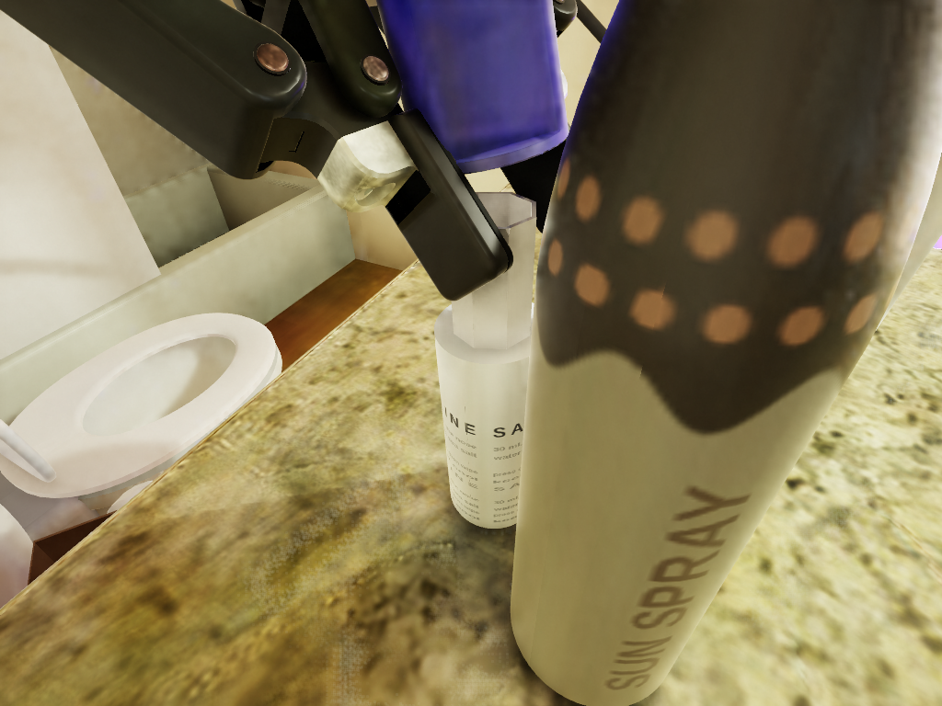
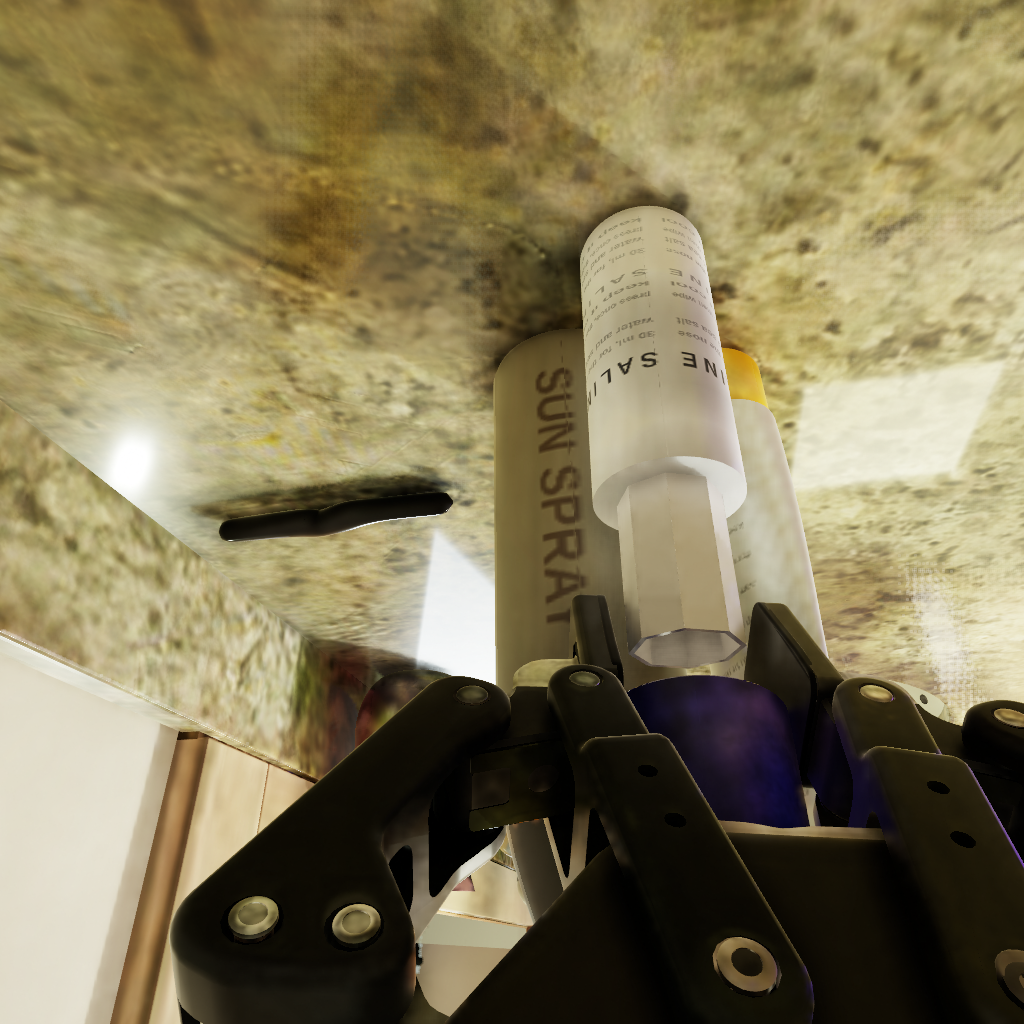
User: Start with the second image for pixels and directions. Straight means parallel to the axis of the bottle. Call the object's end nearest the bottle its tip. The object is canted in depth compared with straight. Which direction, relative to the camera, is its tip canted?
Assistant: Away from the camera
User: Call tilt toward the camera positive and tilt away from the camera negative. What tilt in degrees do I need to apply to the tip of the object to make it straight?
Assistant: +12°
